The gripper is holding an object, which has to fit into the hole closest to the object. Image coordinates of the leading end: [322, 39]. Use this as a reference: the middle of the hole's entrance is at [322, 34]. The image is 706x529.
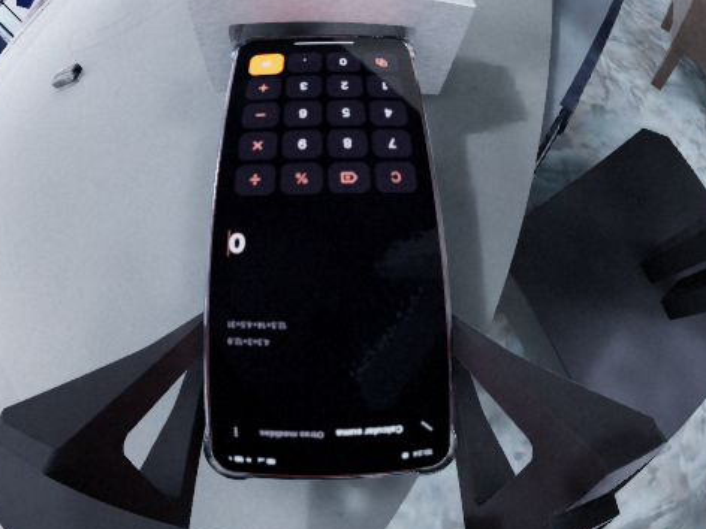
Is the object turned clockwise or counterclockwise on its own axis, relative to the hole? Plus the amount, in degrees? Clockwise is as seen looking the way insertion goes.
counterclockwise, 3°
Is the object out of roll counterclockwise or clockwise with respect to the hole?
counterclockwise
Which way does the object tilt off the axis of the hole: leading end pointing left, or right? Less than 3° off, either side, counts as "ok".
ok
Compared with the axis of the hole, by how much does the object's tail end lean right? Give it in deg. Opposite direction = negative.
-1
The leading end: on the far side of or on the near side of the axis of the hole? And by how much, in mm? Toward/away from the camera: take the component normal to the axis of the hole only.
far side, 2 mm
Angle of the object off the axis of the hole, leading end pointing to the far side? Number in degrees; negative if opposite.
-4
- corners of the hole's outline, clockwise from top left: [227, 25], [417, 27], [410, 51], [232, 49]
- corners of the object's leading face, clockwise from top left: [245, 35], [401, 32], [397, 48], [248, 50]
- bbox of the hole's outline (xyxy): [227, 25, 417, 51]
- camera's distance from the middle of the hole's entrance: 15.4 cm
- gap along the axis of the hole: 1 mm
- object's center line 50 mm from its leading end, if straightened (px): [325, 127]
